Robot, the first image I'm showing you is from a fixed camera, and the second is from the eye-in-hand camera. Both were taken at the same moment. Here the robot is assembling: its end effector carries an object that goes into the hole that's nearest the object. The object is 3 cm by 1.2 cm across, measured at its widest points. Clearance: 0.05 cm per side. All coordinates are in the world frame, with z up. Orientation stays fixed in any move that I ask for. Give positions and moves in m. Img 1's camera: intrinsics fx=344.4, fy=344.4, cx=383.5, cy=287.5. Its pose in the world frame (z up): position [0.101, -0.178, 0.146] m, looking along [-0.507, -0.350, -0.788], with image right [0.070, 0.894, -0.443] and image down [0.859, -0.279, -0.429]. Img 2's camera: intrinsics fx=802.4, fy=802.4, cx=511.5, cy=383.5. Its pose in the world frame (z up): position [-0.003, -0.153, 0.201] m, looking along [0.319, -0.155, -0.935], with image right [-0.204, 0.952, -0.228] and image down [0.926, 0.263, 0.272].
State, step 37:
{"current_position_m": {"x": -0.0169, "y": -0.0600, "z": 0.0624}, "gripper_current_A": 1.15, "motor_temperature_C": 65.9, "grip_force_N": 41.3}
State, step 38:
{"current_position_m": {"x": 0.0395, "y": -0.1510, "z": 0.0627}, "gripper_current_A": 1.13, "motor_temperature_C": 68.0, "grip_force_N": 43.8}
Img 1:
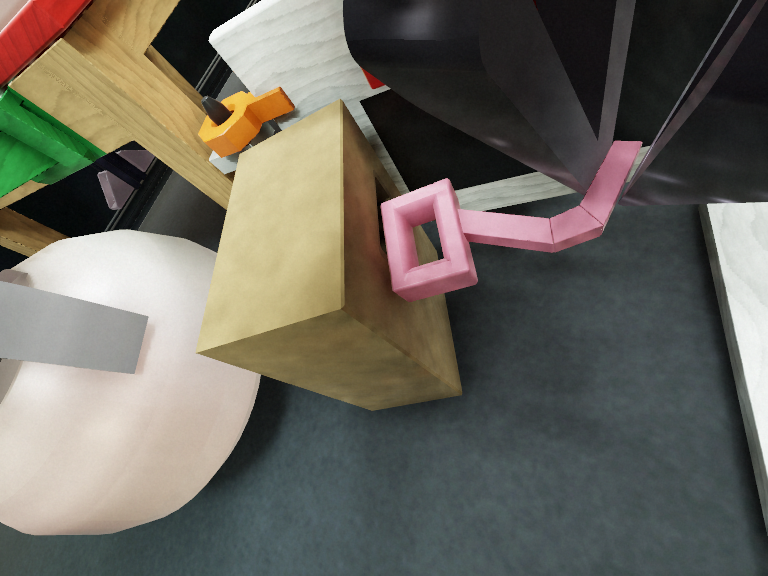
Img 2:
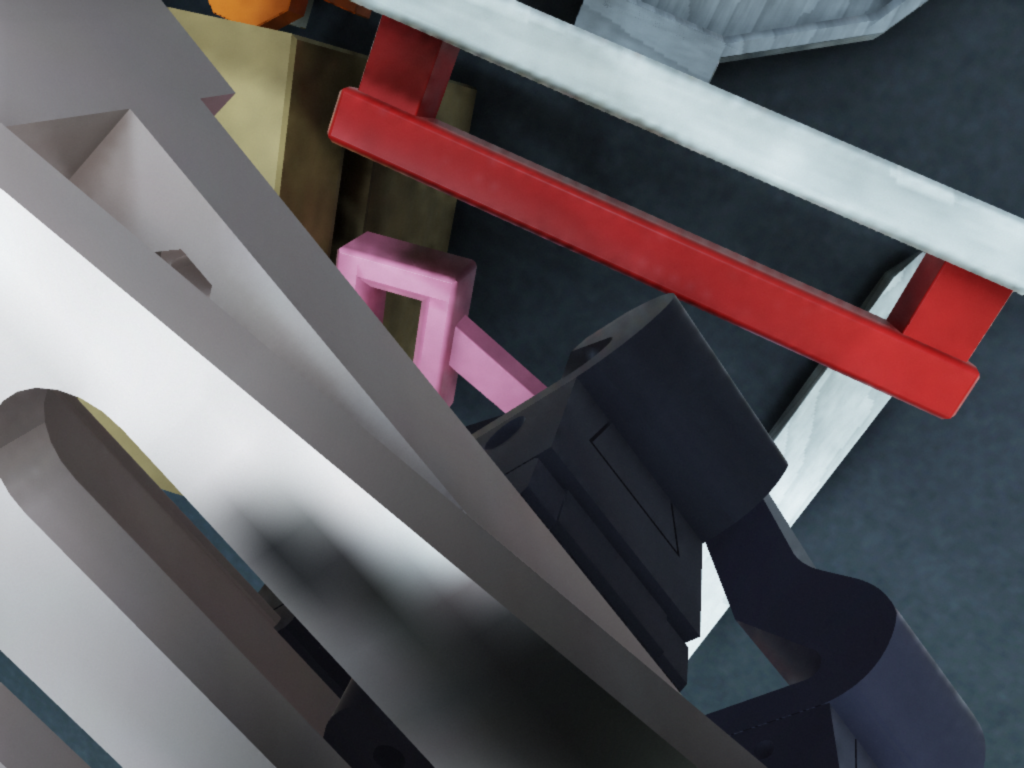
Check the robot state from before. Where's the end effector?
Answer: {"x": 0.0395, "y": -0.1510, "z": 0.0627}
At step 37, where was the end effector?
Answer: {"x": -0.0169, "y": -0.0600, "z": 0.0624}
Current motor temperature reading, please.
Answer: 68.0 C
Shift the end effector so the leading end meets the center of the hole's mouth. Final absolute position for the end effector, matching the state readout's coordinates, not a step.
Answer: {"x": 0.0248, "y": -0.1527, "z": 0.0614}
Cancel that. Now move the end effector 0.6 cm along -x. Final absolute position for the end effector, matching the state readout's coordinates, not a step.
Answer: {"x": 0.0335, "y": -0.1510, "z": 0.0627}
